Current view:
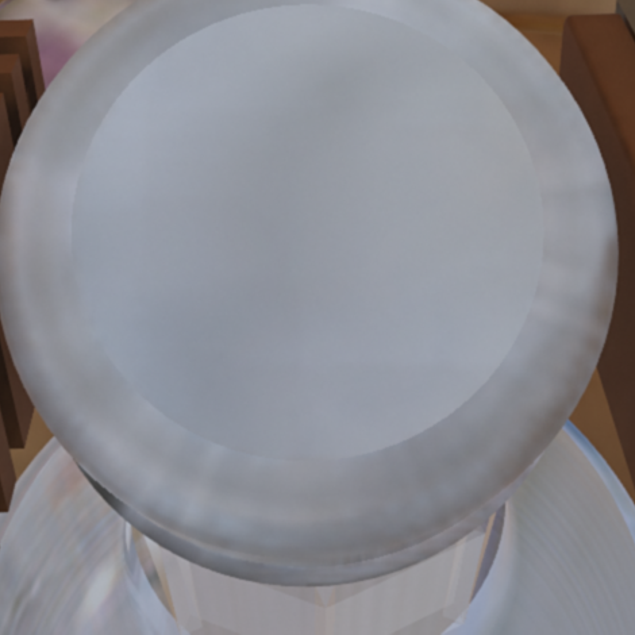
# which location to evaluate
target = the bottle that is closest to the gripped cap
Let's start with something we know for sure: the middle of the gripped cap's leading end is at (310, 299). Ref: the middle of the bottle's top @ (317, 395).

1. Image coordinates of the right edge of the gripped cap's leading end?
(575, 295)

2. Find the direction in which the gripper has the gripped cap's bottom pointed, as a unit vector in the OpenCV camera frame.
[-0.04, 0.35, 0.93]

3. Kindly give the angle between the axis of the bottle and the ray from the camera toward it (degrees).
29.7 degrees

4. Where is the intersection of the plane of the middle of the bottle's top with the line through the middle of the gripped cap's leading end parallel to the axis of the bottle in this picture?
(311, 354)

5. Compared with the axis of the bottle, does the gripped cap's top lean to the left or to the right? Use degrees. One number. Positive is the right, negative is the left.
0.2

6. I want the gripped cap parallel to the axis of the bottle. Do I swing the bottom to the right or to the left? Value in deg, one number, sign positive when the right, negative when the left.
0.2

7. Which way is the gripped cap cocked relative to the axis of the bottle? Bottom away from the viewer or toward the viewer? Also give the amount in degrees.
away, 22.1 degrees

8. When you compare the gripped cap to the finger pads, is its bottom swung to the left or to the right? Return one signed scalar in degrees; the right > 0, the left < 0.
-1.0

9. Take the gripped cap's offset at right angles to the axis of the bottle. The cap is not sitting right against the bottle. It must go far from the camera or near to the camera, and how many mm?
Near to the camera, by 2.8 mm.

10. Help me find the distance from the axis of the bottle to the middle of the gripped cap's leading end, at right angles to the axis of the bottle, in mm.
2.8 mm
